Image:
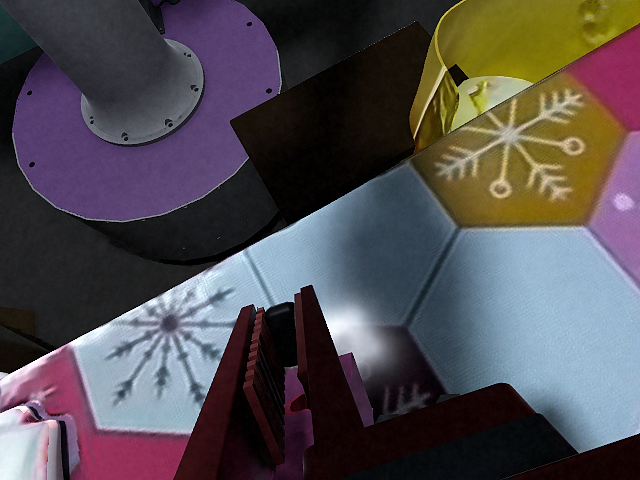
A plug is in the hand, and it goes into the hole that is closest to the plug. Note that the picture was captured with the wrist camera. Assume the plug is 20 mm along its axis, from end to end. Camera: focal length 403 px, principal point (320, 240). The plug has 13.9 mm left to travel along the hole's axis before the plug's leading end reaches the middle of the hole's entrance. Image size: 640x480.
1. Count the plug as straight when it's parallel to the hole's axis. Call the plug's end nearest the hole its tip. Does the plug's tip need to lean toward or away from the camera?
It needs to lean toward the camera.
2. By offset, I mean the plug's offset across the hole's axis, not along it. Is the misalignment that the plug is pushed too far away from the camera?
No
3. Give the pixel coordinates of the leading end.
(299, 363)
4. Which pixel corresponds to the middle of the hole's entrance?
(311, 399)
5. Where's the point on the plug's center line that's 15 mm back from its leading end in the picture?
(283, 319)
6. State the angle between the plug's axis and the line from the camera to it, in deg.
64°
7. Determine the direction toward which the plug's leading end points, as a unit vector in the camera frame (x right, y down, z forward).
[0.31, 0.93, 0.20]
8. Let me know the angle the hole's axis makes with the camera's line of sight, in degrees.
66°
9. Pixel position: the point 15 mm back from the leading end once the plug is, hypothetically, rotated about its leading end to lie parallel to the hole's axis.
(283, 317)
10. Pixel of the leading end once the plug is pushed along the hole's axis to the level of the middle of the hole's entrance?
(314, 404)
